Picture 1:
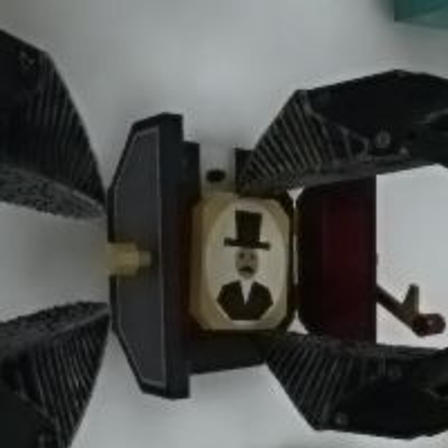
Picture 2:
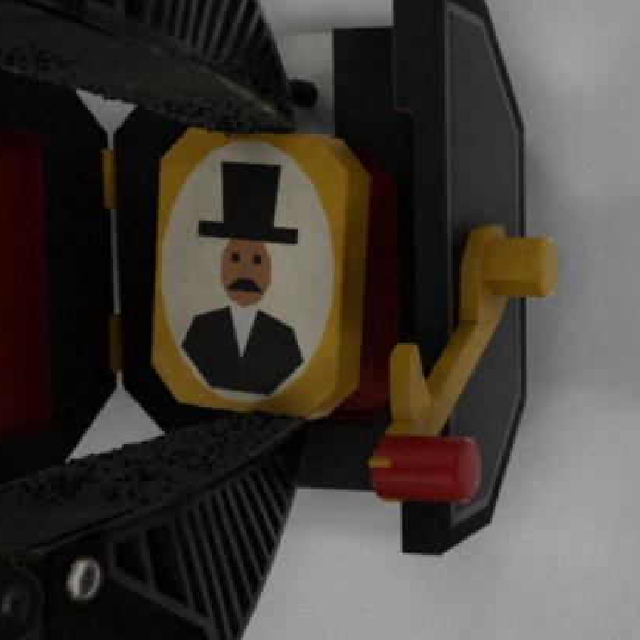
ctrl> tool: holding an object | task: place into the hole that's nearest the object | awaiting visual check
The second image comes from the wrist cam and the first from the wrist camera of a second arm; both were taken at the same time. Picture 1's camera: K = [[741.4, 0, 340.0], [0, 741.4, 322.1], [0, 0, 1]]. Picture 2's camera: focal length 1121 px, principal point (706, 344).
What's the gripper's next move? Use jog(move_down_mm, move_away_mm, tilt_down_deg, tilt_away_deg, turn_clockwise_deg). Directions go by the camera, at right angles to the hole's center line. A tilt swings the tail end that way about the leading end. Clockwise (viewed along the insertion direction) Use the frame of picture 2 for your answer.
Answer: jog(2.4, 0.5, 1, -4, -5)
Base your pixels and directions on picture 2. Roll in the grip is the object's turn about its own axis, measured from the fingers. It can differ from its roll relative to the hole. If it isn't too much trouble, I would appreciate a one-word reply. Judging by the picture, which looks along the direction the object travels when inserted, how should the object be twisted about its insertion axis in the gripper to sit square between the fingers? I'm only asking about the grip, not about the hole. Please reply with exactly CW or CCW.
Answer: CCW
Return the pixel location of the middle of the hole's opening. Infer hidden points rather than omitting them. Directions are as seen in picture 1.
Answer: (221, 270)
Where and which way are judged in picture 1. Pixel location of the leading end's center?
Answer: (235, 263)
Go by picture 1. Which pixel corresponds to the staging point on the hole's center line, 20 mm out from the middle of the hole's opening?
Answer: (256, 270)
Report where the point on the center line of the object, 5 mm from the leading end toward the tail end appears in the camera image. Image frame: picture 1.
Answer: (243, 263)
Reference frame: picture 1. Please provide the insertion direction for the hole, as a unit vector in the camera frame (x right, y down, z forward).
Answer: [-0.73, -0.05, 0.68]
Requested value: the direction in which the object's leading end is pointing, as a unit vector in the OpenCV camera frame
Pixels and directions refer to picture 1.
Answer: [-0.67, -0.03, 0.74]
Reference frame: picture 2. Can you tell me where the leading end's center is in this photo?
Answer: (272, 272)
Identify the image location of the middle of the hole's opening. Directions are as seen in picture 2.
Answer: (296, 284)
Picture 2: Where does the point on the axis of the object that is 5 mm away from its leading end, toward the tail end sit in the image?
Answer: (253, 272)
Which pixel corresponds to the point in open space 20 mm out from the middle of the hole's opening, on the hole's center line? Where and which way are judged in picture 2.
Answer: (229, 288)
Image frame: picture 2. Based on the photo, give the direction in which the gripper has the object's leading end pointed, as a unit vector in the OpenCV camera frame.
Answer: [0.28, -0.06, 0.96]
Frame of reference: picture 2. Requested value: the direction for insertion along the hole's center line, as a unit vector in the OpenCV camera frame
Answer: [0.20, -0.08, 0.98]
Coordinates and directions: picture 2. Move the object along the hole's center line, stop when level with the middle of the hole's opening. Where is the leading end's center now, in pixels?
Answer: (298, 271)
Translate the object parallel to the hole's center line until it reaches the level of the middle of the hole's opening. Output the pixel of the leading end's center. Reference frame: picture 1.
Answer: (222, 264)
